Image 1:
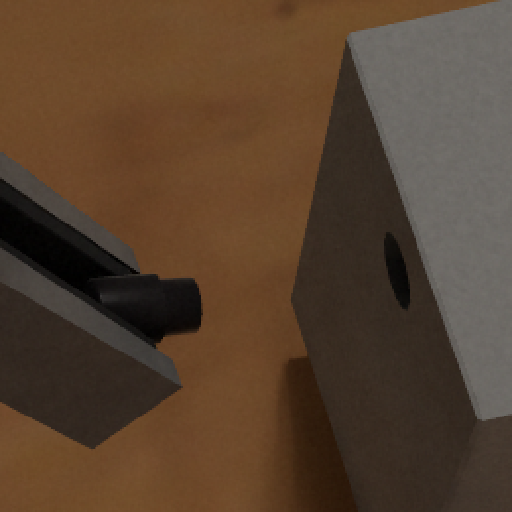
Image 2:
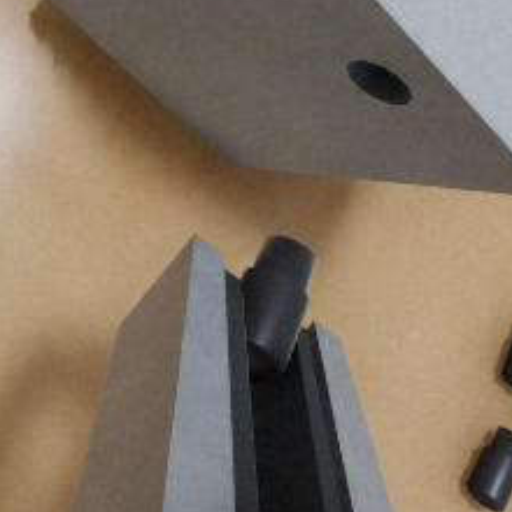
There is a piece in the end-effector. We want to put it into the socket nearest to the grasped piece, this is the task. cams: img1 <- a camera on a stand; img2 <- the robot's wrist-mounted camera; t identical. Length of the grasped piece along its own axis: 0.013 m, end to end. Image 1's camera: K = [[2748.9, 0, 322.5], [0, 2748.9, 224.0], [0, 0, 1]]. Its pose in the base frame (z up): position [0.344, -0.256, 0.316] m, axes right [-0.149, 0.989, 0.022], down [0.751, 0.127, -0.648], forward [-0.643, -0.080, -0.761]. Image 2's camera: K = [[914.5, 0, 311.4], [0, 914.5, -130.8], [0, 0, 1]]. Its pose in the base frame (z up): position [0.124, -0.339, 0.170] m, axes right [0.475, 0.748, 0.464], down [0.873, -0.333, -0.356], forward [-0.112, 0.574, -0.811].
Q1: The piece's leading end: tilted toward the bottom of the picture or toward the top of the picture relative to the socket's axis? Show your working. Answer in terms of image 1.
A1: Leading end at (192, 304)
10 mm back along its center line: (109, 311)
If it were straight, that would be at (108, 324)
The difference has a component of 11.8 px toward the top of the picture
At about 8.75 px/mm, that's 11.8 / 8.75 = 1.3 mm
Its tail end leans asin(1.3 / 10) = 7° that way, so its leading end points toward the bottom of the picture
Answer: Down

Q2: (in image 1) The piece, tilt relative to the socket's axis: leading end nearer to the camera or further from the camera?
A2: Further

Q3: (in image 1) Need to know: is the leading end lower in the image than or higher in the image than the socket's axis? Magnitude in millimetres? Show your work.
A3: Leading end at (192, 304), socket at (396, 271)
Gap along the axis ≈ 24.7 mm
Pushed straight in, it lands at (395, 257)
Its miss has a component of 13.5 px toward the top of the picture
Scale that way ≈ 8.52 px/mm
Offset = 13.5 / 8.52 = 1.6 mm
Answer: Higher, 1.6 mm
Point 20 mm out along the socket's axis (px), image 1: (233, 309)
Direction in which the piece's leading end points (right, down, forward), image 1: [0.93, -0.07, 0.37]
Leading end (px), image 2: (290, 252)
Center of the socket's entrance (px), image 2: (378, 83)
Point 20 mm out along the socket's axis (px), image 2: (308, 220)
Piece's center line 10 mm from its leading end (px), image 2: (256, 336)
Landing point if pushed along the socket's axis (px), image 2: (381, 77)

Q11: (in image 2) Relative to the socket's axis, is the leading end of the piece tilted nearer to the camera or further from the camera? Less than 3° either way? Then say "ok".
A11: Further

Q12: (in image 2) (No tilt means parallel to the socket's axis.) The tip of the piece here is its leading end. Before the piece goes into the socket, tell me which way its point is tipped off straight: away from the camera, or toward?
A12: Away
